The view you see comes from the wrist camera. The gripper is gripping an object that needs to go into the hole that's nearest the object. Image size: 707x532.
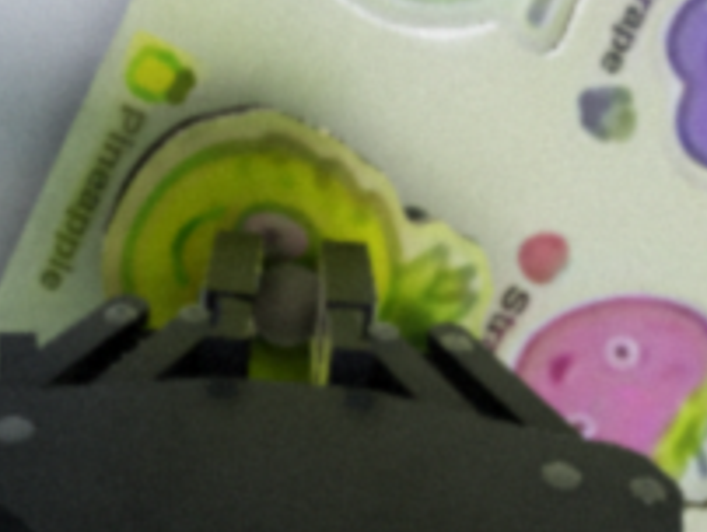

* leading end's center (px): (296, 282)
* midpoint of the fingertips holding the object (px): (288, 285)
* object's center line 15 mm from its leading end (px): (297, 313)
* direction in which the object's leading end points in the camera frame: [0.09, -0.23, 0.97]

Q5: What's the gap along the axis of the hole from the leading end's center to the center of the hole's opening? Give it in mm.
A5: Can't tell exactly from nearly end-on: roughly 8 to 29 mm. A look from the side would help.
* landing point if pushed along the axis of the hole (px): (296, 264)
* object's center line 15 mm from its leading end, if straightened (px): (297, 306)

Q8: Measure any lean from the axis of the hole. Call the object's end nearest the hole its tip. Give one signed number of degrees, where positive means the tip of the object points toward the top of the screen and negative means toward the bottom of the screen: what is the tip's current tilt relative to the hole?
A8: 4

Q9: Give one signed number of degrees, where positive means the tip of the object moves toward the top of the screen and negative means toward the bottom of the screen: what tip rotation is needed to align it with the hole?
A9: -4

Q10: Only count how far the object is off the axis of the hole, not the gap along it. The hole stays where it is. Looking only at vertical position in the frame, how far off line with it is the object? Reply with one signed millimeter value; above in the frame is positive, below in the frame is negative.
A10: +1 mm

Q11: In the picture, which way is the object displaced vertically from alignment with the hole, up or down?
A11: Up
